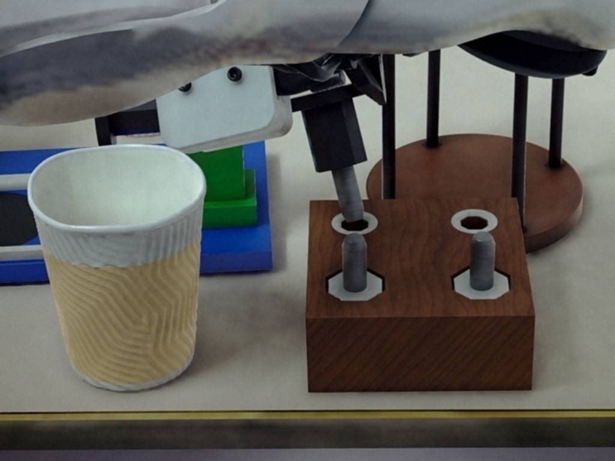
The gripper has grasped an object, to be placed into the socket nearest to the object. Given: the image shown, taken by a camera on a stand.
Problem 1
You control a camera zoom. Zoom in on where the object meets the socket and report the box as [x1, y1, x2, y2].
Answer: [280, 150, 410, 280]
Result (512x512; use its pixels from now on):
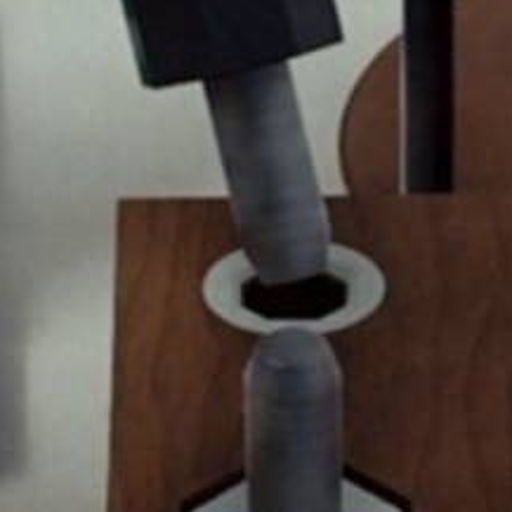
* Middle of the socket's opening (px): (294, 287)
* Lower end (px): (295, 277)
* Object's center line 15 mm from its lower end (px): (263, 145)
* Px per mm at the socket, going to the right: 9.0
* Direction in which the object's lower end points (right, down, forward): [0.24, 0.97, 0.09]
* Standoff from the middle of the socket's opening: 0.0024 m
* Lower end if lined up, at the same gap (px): (293, 268)
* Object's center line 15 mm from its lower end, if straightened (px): (293, 160)
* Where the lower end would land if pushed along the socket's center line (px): (295, 296)
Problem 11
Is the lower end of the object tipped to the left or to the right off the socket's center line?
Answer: Right
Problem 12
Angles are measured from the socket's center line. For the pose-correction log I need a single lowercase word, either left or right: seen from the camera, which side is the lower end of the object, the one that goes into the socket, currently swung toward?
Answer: right
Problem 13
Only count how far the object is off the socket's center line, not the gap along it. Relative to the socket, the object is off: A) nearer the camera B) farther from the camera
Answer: A
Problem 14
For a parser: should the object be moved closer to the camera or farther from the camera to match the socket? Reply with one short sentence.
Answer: It should be moved farther from the camera.
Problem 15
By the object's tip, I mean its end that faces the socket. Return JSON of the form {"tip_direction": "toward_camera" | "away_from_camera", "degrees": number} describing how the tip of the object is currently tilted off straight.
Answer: {"tip_direction": "toward_camera", "degrees": 26}
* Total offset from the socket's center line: 0.0019 m
